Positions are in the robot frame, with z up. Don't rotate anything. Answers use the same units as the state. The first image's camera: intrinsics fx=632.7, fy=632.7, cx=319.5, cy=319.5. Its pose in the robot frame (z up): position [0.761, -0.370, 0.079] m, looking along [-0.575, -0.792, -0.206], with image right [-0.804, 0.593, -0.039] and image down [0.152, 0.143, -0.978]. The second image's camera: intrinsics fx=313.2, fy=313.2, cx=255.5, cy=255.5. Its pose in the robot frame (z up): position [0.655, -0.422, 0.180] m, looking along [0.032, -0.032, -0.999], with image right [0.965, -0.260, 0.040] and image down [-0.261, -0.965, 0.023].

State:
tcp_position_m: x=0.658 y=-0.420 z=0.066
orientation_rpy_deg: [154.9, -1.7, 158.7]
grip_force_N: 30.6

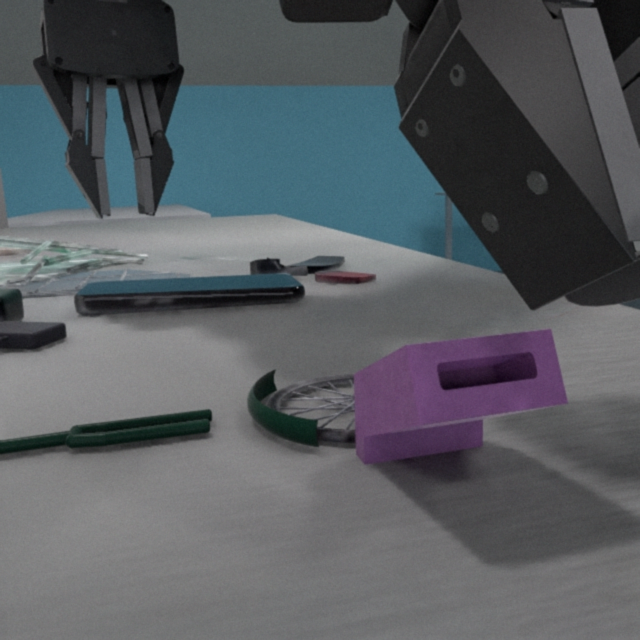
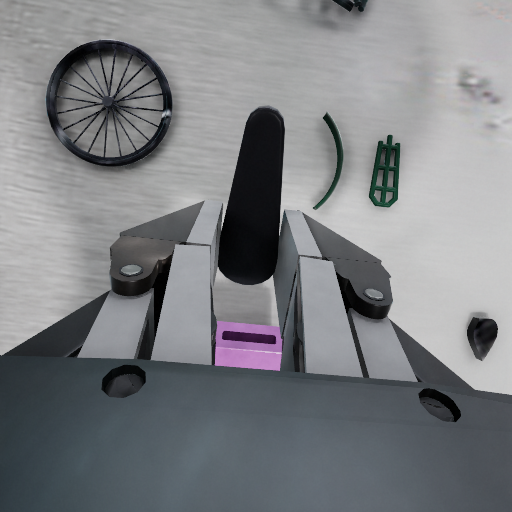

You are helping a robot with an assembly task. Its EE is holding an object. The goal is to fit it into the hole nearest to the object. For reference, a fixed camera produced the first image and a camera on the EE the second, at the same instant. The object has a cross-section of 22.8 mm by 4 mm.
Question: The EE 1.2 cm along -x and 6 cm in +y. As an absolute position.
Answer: x=0.646 y=-0.360 z=0.066
